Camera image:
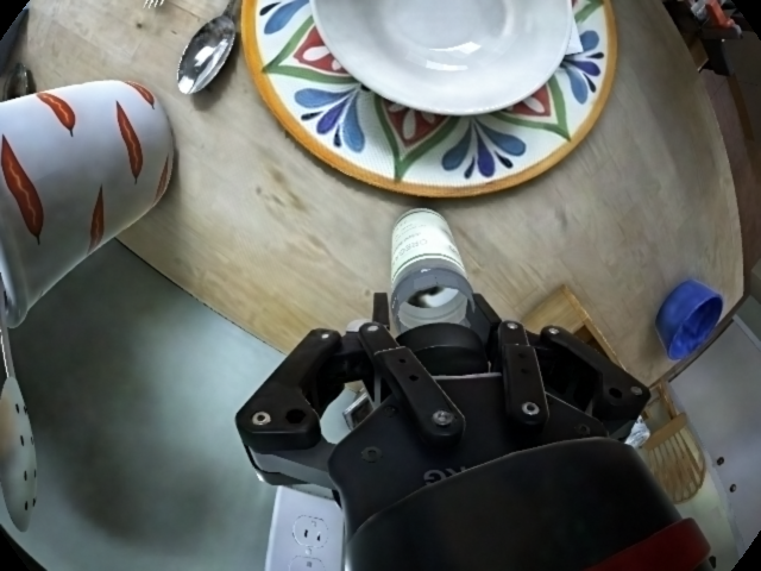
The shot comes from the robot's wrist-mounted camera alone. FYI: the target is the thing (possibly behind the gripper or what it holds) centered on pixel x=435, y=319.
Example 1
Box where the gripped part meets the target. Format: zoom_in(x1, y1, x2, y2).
zoom_in(330, 240, 520, 430)
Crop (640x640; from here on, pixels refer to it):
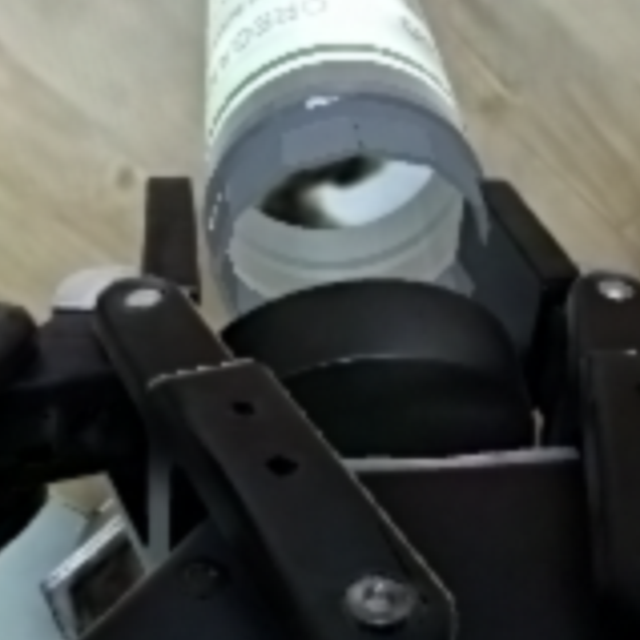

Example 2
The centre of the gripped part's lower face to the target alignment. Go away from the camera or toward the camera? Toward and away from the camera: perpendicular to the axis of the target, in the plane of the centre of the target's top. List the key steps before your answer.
Leading end at (351, 397), target at (355, 266)
Gap along the axis ≈ 18.9 mm
Pushed straight on, it lands at (338, 311)
Its miss has a component of 41.0 px away from the camera
Scale that way ≈ 4.72 px/mm
Offset = 41.0 / 4.72 = 8.7 mm
Answer: toward

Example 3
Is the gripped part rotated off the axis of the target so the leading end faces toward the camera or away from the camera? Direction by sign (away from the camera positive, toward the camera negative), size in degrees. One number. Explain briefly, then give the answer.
Leading end at (351, 397)
10 mm back along its center line: (360, 452)
If it were straight, that would be at (358, 448)
The difference has a component of 4.0 px away from the camera
At about 4.46 px/mm, that's 4.0 / 4.46 = 0.9 mm
Its tail end leans asin(0.9 / 10) = 5° that way, so its leading end points toward the camera
Answer: -5

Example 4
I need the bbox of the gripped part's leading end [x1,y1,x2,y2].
[179, 277, 517, 490]

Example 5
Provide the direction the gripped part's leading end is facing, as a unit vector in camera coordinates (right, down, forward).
[-0.02, -0.62, 0.78]
